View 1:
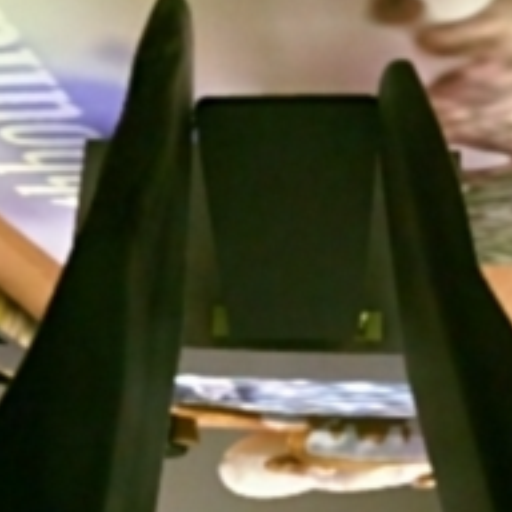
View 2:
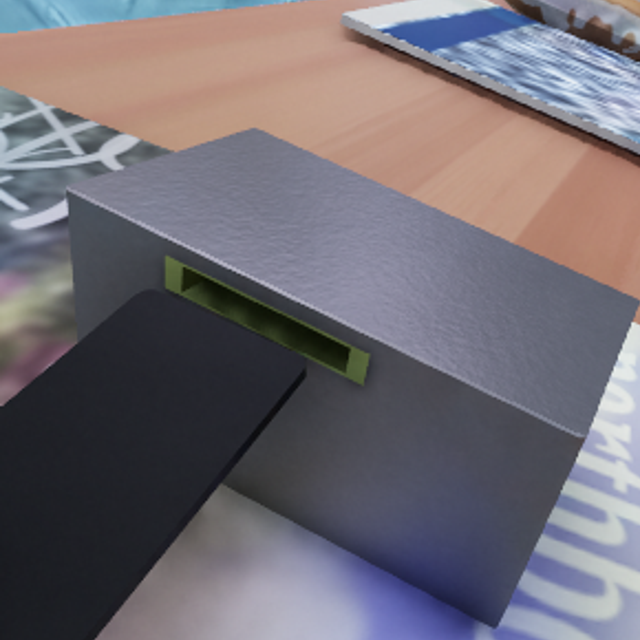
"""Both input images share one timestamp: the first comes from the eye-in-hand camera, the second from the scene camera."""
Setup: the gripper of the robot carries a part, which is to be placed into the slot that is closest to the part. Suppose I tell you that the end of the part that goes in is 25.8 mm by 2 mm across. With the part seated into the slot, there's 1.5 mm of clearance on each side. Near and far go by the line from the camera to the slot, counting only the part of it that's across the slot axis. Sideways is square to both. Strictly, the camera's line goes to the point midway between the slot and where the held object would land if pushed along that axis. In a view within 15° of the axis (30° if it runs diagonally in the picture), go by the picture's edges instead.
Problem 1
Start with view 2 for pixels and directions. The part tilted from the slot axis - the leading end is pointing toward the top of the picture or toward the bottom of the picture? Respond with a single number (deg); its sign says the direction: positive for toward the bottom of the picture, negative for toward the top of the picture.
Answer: -11
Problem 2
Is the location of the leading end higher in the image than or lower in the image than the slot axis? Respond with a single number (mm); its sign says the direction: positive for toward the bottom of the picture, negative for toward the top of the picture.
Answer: -2.0
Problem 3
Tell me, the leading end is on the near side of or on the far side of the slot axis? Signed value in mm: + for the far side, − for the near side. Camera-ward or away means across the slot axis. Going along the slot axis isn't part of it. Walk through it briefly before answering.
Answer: View 2: leading end at (229, 325), slot at (263, 319)
View 1: leading end at (295, 334), slot at (297, 323)
Let g be the gap along the axis, d the offset away from view 2's camera, and s the offset downward in view 2
s ≈ -2.0 mm
In view 2 it looks 3.7 mm out along the axis: 0.78 g + 0.62 d + 0.01 s = 3.7
In view 1 it looks -2.2 mm out along the axis: 0.22 g + 0.81 d + 0.55 s = -2.2
Solving: g = 7.5 mm, d = -3.4 mm
Answer: -3.4
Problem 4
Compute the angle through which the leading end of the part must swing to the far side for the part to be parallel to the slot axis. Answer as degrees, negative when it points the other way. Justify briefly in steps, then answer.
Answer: If it were straight, the part would be seen about 54° from end-on
It's seen about 66° from end-on
Its tail end leans 66 - 54 = 12° to the far side, so its leading end points to the near side
Answer: 12
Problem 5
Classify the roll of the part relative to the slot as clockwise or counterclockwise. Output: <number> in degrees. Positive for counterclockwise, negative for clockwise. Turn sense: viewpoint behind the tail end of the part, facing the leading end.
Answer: 2
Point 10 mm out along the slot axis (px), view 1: (298, 313)
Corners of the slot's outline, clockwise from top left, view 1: (228, 309), (366, 314), (366, 337), (227, 333)
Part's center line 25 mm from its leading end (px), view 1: (293, 267)
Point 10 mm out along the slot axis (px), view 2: (210, 356)
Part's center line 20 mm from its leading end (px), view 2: (102, 452)
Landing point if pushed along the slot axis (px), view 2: (267, 299)
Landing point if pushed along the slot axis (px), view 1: (295, 341)
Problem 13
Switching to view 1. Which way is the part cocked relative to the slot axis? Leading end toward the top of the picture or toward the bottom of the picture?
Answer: Down
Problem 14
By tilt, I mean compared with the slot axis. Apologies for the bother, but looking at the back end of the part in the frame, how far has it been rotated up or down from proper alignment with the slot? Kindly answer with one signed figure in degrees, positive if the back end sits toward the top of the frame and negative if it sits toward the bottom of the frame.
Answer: +17°
